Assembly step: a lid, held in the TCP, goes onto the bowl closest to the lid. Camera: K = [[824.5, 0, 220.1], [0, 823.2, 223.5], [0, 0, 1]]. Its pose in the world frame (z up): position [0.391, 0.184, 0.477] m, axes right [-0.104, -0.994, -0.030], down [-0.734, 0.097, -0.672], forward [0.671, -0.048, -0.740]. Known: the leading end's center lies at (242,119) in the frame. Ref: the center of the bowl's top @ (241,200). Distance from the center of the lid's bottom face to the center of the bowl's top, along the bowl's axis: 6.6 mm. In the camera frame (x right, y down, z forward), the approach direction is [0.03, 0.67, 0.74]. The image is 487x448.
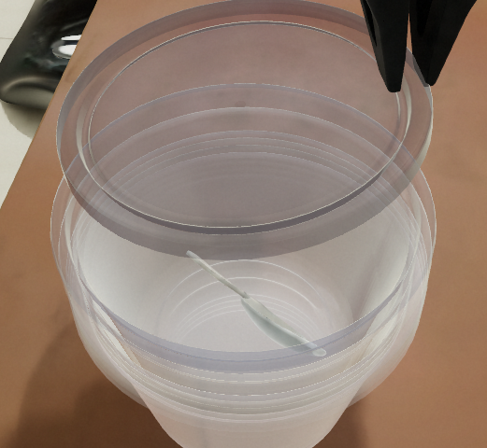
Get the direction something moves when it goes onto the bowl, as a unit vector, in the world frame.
[0.00, 0.00, -1.00]
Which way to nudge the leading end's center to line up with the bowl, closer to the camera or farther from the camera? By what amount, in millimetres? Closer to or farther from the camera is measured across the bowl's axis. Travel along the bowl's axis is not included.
closer, 30.4 mm
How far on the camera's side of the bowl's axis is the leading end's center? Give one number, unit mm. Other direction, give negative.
-30.4
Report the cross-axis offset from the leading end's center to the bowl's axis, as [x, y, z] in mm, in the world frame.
[-30.2, 3.9, 0.0]
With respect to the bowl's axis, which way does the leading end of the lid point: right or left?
right
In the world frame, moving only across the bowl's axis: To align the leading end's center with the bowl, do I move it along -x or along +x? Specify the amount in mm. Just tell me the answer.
-x, 30.2 mm
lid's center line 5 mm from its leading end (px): (240,107)
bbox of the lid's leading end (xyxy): [60, 13, 432, 259]
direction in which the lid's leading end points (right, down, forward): [0.12, 0.67, 0.73]
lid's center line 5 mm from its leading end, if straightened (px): (242,107)
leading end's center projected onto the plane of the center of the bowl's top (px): (242,134)
